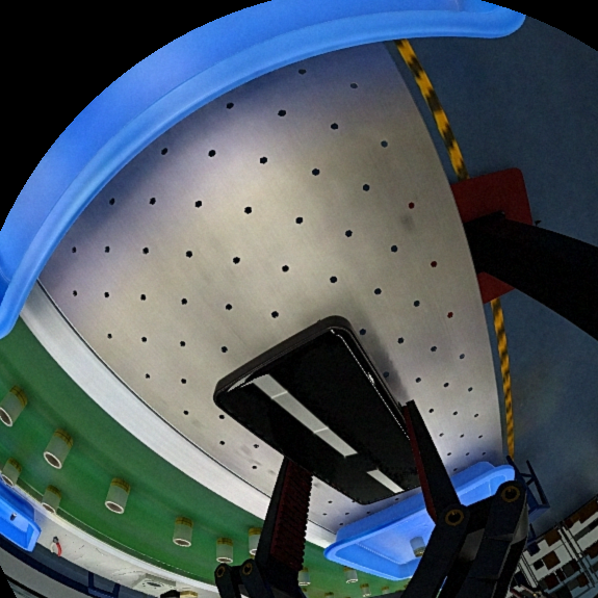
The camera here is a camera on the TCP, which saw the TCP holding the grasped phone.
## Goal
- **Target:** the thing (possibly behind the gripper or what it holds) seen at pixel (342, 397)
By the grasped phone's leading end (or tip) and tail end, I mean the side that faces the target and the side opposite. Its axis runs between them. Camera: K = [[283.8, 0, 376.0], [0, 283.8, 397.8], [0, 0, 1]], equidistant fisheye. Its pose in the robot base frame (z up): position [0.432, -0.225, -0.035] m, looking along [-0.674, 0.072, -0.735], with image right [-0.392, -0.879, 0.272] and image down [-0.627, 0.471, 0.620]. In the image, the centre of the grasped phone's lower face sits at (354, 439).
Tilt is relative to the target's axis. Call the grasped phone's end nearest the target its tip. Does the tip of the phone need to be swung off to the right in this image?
No.

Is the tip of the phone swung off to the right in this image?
Yes.

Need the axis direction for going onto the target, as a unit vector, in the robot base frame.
[0.00, 0.00, -1.00]

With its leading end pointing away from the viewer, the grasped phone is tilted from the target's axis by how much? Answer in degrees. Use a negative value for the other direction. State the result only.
-7

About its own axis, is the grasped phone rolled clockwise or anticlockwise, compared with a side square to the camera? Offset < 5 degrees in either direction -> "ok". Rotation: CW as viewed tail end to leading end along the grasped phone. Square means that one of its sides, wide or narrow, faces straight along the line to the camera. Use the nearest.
anticlockwise

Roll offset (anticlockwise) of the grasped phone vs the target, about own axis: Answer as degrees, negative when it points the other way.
+1

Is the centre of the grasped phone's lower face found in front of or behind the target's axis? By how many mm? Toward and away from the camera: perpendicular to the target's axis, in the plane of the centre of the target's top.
4 mm in front
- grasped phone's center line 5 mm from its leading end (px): (355, 446)
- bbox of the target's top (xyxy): [50, 75, 502, 526]
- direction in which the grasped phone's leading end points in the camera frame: [-0.19, -0.72, 0.66]
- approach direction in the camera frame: [-0.27, -0.62, 0.74]
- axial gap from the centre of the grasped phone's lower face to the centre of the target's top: 46 mm
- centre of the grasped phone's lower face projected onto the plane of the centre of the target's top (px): (340, 393)
